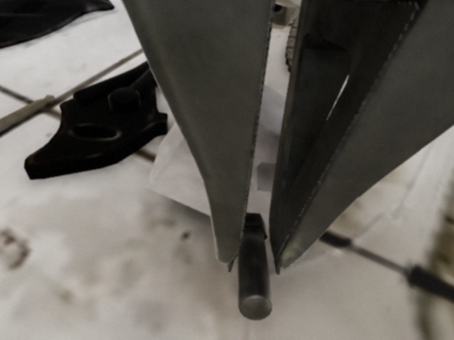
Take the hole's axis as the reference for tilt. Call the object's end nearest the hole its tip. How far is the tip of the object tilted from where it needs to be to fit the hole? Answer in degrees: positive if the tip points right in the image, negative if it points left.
-4°
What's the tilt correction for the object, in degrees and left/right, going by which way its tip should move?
4° right
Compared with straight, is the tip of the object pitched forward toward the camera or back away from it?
The tip is pitched back away from the camera.
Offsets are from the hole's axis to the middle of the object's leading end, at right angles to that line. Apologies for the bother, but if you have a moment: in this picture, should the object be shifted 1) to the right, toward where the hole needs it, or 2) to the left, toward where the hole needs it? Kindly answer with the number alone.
1
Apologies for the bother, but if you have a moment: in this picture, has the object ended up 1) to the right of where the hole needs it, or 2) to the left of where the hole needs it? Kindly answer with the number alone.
2
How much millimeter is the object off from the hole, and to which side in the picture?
8 mm to the left
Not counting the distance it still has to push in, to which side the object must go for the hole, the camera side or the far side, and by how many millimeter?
To the camera side, 3 mm.
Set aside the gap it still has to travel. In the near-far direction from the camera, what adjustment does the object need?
Move it nearer the camera.
